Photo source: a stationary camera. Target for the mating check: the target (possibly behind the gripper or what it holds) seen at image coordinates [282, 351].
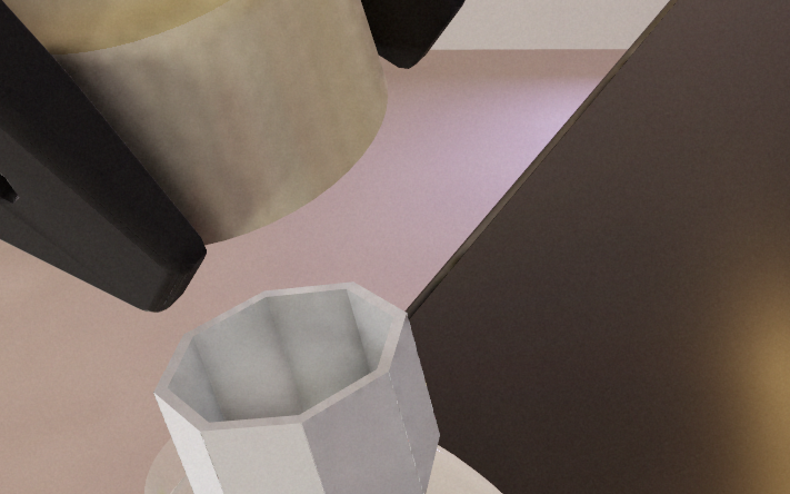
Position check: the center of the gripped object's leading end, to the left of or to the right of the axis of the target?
Right
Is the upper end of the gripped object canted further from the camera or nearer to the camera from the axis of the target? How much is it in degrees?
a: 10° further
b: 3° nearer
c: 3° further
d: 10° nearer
d
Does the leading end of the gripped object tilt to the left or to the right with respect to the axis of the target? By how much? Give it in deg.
Right, 5°
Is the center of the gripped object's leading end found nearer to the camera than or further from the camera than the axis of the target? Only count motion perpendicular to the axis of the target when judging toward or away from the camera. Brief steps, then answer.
Leading end at [220, 130], target at [282, 351]
Gap along the axis ≈ 27.9 mm
Pushed straight on, it lands at [298, 364]
Its miss has a component of 17.1 px nearer to the camera
Scale that way ≈ 4.84 px/mm
Offset = 17.1 / 4.84 = 3.5 mm
So: Nearer
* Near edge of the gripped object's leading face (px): [257, 229]
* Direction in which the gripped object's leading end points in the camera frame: [0.22, 0.68, 0.70]
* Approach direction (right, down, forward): [0.20, 0.81, 0.55]
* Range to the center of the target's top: 15.8 cm
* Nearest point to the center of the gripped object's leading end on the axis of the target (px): [204, 120]
